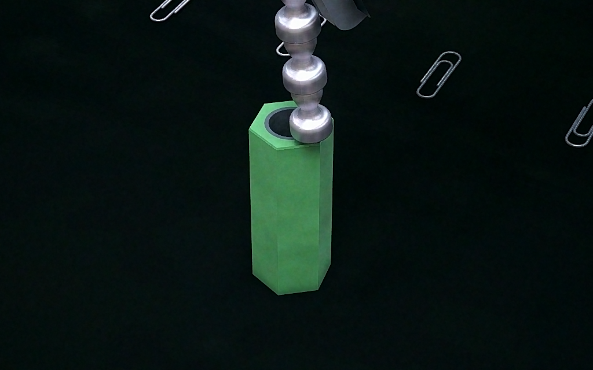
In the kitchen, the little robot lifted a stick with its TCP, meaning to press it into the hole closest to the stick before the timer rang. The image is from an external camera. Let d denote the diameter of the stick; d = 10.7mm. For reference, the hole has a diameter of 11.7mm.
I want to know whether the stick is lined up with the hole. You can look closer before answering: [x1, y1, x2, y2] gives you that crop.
[200, 0, 400, 200]
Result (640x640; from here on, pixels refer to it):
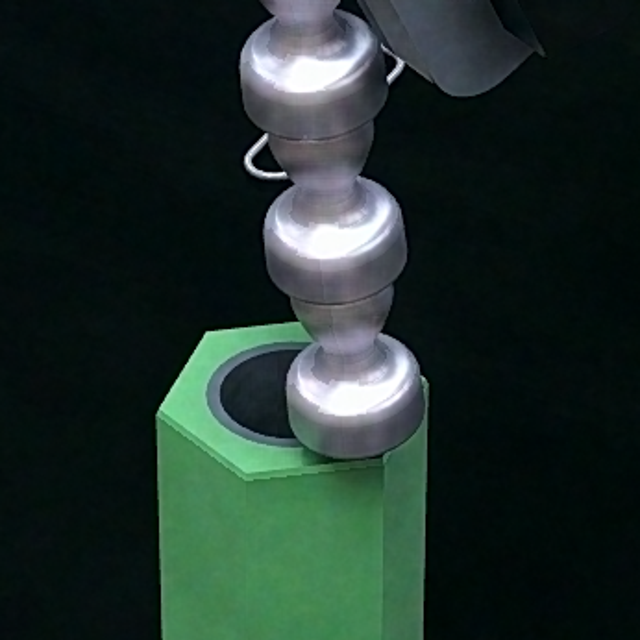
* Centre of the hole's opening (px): (292, 393)
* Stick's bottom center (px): (357, 415)
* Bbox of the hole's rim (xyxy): [219, 349, 366, 439]
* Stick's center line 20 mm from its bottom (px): (332, 219)
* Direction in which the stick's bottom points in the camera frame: [0.10, 0.71, 0.69]
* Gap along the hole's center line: 3 mm
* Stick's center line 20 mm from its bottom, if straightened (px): (359, 206)
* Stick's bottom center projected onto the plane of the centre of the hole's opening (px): (357, 441)

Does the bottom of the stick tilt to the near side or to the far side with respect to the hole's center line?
Far side

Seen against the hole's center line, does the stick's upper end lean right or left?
Left

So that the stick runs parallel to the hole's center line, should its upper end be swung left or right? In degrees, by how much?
Right, 6°

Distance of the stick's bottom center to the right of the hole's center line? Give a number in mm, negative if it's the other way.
5

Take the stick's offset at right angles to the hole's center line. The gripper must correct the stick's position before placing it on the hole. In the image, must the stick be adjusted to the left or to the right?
To the left

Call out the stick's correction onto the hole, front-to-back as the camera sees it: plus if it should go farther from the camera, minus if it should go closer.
+6 mm
